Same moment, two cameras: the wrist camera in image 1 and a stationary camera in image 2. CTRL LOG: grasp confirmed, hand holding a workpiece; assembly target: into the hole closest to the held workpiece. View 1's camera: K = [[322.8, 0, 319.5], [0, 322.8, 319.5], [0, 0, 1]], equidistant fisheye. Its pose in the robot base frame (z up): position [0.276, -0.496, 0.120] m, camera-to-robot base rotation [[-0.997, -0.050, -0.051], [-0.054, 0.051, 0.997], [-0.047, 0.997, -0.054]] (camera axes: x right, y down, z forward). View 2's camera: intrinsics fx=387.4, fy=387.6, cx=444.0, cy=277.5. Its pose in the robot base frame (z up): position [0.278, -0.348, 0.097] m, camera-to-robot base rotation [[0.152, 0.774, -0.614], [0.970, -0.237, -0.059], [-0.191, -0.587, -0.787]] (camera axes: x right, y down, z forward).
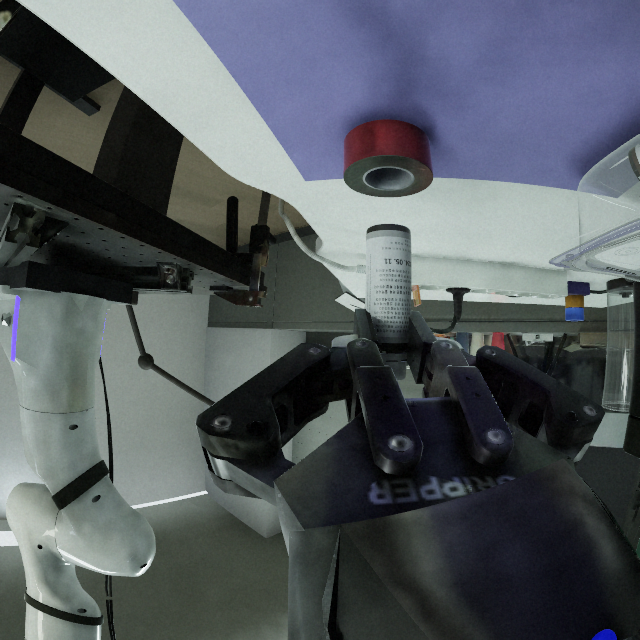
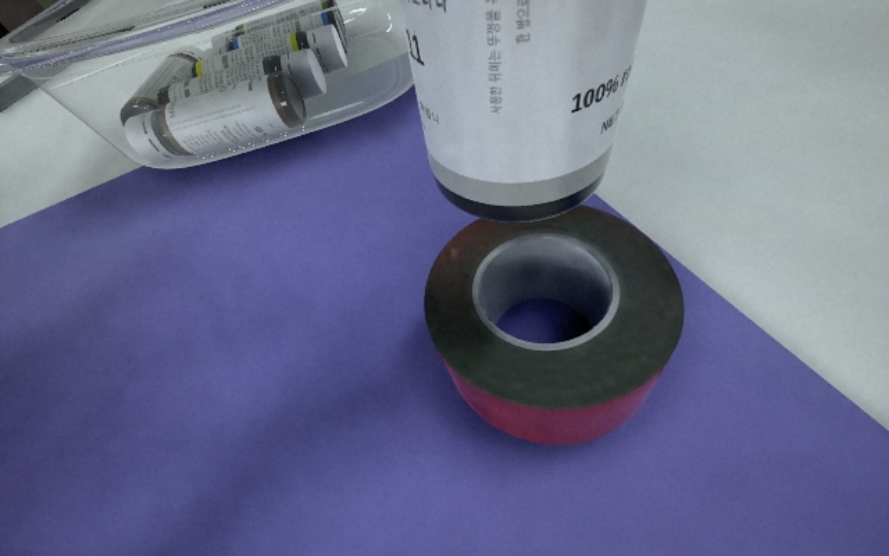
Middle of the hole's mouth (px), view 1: (388, 179)
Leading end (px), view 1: (388, 229)
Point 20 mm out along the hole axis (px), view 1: (389, 210)
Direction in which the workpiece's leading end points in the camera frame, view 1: [0.03, -1.00, -0.01]
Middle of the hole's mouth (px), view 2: (542, 285)
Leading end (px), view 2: (516, 169)
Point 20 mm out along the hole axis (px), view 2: (543, 217)
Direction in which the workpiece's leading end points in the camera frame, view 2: [0.13, 0.62, 0.77]
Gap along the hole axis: 32.7 mm
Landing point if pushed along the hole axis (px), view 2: (523, 296)
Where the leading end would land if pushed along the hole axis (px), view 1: (387, 175)
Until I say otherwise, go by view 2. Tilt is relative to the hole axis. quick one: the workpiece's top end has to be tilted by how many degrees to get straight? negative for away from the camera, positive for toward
+2°
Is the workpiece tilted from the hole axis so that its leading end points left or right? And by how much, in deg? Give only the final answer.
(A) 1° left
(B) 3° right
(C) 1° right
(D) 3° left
D
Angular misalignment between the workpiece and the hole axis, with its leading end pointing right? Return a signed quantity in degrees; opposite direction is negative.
-3
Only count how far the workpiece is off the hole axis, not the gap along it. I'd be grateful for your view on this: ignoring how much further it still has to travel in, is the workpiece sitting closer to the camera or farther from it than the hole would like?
closer
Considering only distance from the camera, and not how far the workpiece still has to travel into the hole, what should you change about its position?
Move it farther from the camera
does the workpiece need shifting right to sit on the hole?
yes
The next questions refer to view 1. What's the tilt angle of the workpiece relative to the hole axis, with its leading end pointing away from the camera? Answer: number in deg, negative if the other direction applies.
-4
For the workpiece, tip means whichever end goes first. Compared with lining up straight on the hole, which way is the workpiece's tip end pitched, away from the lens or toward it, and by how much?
Toward the lens, 4°
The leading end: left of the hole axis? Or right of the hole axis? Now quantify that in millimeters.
Left, 0.4 mm
